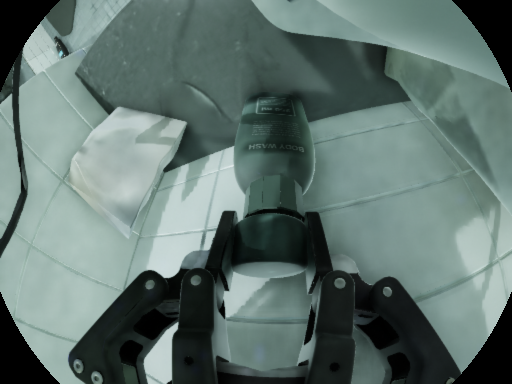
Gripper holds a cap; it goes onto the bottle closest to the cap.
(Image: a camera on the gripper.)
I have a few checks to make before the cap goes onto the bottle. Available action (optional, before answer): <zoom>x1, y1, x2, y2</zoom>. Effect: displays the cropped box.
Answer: <zoom>230, 190, 340, 300</zoom>
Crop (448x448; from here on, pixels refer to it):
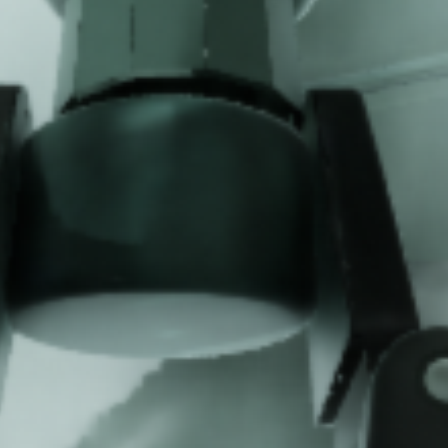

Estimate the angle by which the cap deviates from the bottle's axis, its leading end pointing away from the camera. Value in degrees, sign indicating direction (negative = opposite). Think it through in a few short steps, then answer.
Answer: If it were straight, the cap would be seen about 64° from end-on
It's seen about 63° from end-on
Its back end leans 64 - 63 = 1° towards the camera, so its leading end points away from the camera
Answer: 1

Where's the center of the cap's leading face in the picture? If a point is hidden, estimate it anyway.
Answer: x=166, y=157

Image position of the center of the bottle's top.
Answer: x=178, y=136

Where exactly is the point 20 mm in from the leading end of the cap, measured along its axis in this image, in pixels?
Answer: x=162, y=304

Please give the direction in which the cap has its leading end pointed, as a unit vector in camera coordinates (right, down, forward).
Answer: [0.06, -0.79, 0.62]

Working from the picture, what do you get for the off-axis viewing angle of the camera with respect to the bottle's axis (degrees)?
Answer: 62°

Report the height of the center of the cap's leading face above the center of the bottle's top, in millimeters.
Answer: 1.9 mm

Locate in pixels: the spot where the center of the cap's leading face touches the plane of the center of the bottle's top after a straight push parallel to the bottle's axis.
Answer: x=166, y=145

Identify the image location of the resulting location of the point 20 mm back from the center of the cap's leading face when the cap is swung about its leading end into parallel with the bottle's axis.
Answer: x=163, y=304
